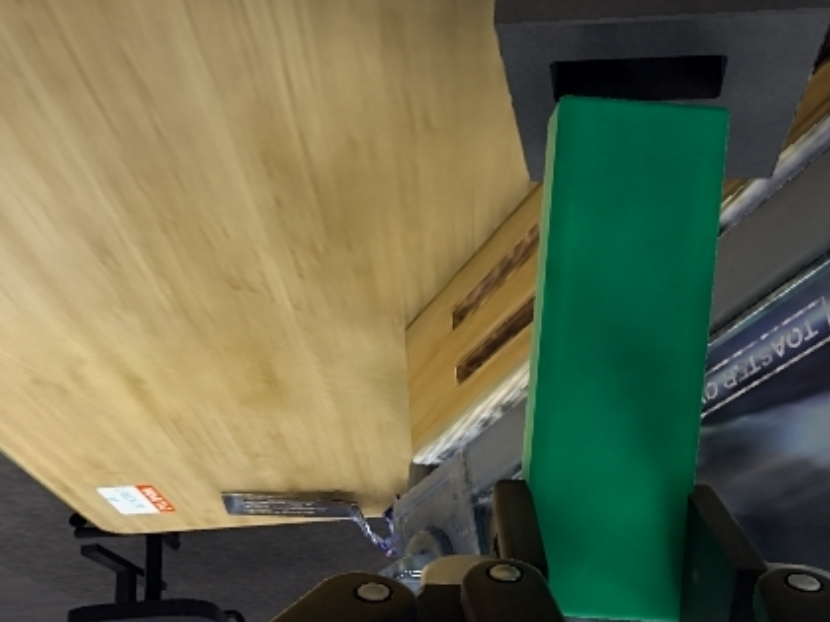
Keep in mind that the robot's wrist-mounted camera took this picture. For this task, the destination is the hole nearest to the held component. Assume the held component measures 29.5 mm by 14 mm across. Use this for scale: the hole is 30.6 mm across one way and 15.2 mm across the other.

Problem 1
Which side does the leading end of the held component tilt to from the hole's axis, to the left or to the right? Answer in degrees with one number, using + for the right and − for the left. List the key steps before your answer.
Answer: Leading end at [636, 111]
50 mm back along its center line: [612, 393]
If it were straight, that would be at [620, 388]
The difference has a component of 8.1 px to the left
At about 5.75 px/mm, that's 8.1 / 5.75 = 1.4 mm
Its rear end leans asin(1.4 / 50) = 2° that way, so its leading end points to the right
Answer: 2
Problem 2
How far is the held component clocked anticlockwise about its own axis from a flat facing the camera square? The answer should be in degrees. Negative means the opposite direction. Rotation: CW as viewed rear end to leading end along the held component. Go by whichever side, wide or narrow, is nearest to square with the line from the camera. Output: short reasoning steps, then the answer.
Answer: Across its leading end, its midline runs from [553, 105] to [718, 117]
Square to the camera, that would run from [553, 110] to [723, 111]
So it's rolled about 12° clockwise
Answer: -12
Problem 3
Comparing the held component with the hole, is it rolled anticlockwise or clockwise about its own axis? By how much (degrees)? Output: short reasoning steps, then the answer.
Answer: Across its leading end, its midline runs from [553, 105] to [718, 117]
Matched to the hole, that would run from [553, 111] to [723, 111]
So it's rolled about 13° clockwise
Answer: 13° clockwise
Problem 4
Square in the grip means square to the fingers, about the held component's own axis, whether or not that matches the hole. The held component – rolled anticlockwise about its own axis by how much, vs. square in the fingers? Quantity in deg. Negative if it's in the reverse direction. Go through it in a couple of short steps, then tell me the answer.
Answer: Across its leading end, its midline runs from [553, 105] to [718, 117]
Square in the fingers, that would run from [553, 106] to [719, 116]
So it's rolled about 2° clockwise
Answer: -2
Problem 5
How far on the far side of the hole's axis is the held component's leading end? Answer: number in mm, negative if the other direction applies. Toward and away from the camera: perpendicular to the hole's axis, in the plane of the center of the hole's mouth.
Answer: -3.8
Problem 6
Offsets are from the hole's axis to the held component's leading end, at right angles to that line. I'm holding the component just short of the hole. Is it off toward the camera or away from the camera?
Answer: It's off toward the camera.
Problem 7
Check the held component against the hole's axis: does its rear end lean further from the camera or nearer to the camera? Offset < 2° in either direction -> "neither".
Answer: further
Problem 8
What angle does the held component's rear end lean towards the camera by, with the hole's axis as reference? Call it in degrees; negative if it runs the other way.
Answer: -10
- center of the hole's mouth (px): [636, 80]
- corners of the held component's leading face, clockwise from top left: [560, 92], [732, 105], [706, 128], [547, 117]
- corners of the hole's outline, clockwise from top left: [548, 61], [729, 54], [719, 98], [554, 103]
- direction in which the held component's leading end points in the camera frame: [0.07, -0.99, -0.09]
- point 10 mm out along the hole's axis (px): [633, 133]
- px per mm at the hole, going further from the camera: 2.9
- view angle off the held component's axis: 73°
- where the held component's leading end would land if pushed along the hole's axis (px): [638, 69]
